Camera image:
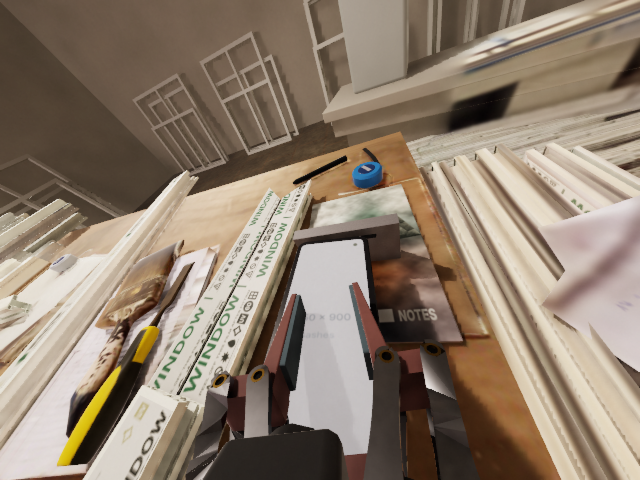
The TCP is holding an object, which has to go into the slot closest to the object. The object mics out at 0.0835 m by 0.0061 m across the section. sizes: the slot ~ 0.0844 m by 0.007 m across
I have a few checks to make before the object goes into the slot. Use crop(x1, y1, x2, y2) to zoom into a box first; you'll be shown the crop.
crop(150, 150, 470, 470)
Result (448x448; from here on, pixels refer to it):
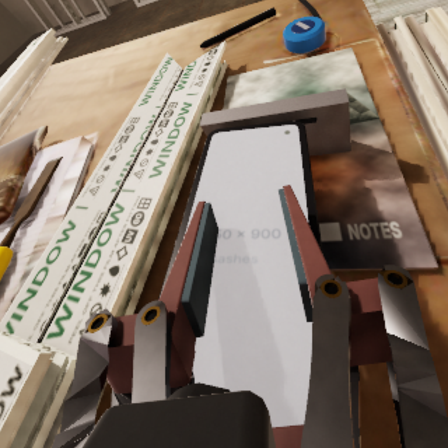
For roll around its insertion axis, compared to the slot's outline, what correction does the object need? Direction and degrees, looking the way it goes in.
Counterclockwise 5°
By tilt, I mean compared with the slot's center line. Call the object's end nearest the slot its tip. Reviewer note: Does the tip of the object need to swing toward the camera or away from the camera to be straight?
The tip needs to swing 10° toward the camera.
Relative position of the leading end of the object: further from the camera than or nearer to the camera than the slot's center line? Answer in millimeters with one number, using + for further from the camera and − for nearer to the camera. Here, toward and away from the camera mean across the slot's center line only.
-6.1
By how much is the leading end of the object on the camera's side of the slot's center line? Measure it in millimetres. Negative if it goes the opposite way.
6.1
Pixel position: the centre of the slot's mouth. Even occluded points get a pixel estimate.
[268, 126]
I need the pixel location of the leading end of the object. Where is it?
[255, 126]
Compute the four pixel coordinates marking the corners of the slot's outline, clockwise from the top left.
[223, 130], [316, 116], [317, 122], [226, 135]
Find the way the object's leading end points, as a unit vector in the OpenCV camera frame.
[0.11, -0.63, 0.77]
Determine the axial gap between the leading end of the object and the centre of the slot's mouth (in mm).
5.7
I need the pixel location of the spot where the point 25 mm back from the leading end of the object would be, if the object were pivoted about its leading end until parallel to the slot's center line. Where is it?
[253, 150]
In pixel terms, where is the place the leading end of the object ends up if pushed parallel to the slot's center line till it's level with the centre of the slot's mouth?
[255, 121]
